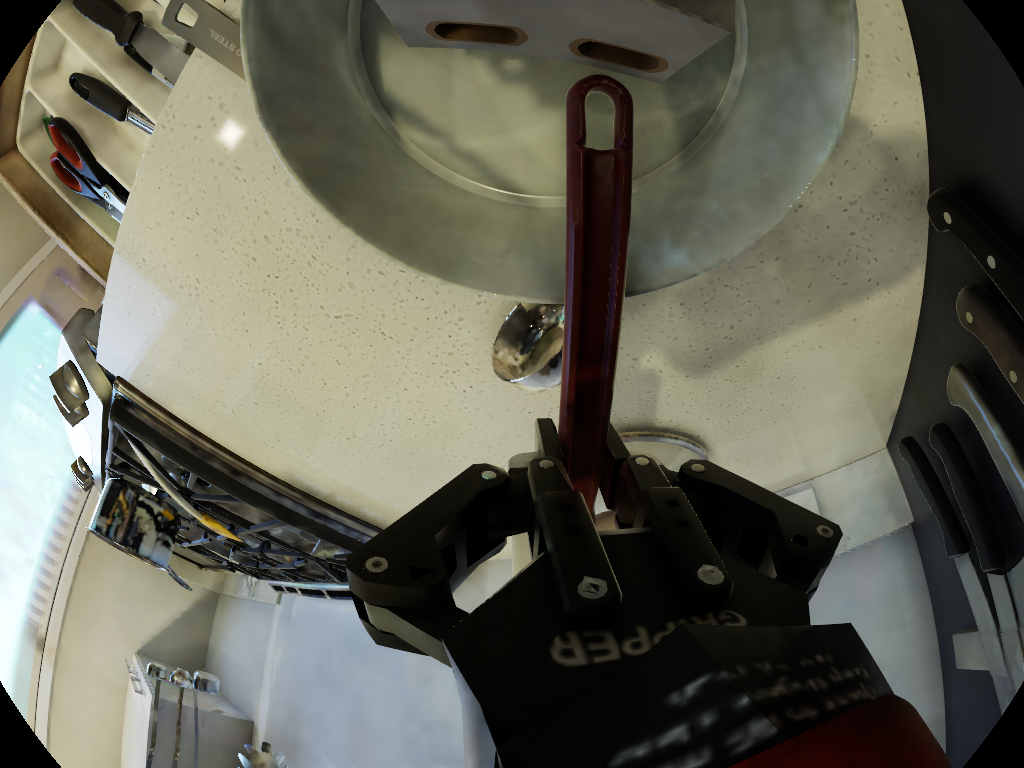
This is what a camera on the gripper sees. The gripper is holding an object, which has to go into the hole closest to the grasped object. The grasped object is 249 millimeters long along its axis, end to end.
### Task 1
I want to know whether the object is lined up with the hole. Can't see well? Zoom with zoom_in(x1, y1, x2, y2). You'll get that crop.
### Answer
zoom_in(440, 10, 720, 290)
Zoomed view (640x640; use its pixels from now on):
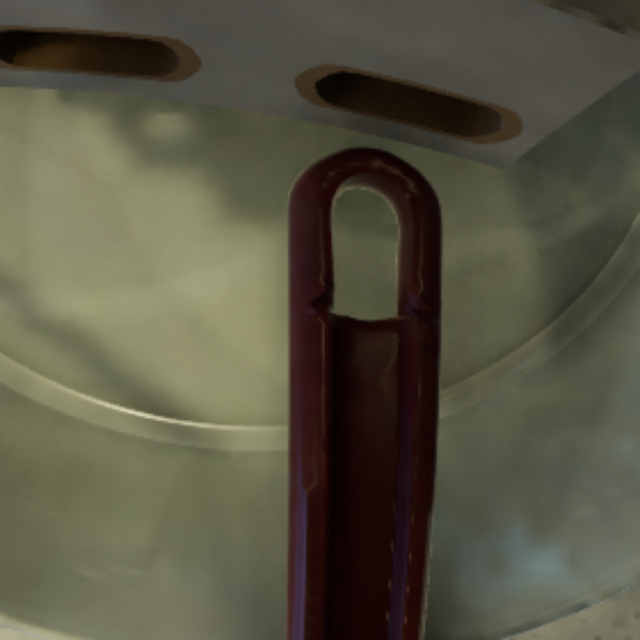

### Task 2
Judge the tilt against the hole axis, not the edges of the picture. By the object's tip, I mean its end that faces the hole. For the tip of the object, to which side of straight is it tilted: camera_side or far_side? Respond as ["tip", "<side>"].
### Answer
["tip", "camera_side"]

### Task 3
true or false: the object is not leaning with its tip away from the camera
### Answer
true

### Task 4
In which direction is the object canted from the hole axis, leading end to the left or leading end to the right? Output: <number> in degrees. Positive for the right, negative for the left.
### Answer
-7.7

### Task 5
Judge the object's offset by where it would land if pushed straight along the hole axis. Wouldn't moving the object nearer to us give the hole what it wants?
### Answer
Yes

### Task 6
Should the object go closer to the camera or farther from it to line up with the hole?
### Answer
Closer

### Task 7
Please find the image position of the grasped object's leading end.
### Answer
(365, 148)

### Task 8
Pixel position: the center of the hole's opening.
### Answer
(409, 104)

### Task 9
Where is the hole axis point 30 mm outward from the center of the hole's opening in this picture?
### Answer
(376, 327)

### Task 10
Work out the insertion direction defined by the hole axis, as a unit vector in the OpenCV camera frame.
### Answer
[0.14, -0.90, -0.41]

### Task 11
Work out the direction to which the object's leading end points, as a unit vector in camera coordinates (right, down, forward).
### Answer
[0.00, -0.90, -0.43]

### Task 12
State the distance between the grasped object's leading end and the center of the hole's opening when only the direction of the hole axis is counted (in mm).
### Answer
3.0

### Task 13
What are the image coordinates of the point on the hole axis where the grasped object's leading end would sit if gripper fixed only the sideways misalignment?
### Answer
(406, 125)
